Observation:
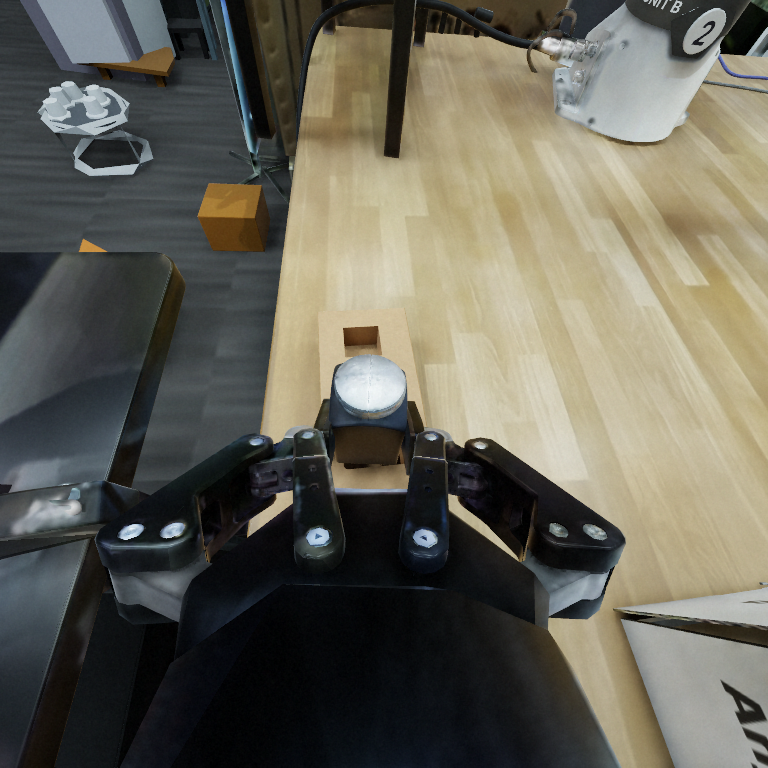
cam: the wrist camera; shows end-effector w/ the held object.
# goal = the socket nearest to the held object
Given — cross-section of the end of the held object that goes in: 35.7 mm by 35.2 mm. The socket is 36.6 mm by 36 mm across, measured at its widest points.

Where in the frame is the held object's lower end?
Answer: x=367, y=435

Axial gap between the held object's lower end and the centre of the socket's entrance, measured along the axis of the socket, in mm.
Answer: 1 mm

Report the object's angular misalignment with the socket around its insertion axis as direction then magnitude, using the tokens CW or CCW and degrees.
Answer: CW 7.7

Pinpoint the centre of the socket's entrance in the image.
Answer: x=372, y=437

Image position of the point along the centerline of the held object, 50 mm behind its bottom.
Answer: x=370, y=397

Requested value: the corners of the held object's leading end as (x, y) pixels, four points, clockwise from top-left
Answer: x=340, y=408, x=396, y=410, x=397, y=465, x=335, y=463

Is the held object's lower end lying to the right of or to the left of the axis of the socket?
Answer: left

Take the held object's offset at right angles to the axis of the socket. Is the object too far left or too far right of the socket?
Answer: left

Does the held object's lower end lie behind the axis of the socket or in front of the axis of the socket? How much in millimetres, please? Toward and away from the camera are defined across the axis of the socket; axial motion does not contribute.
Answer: 0 mm

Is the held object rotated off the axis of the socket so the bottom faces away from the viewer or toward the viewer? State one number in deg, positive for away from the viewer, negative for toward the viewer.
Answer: -0.7

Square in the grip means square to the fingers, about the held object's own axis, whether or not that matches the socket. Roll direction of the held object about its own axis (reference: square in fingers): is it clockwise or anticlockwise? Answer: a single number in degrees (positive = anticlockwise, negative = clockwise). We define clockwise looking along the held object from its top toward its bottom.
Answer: -1.0

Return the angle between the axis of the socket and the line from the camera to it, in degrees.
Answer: 20.0 degrees

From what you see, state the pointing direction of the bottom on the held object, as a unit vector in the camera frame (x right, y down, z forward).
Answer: [-0.07, 0.49, 0.87]
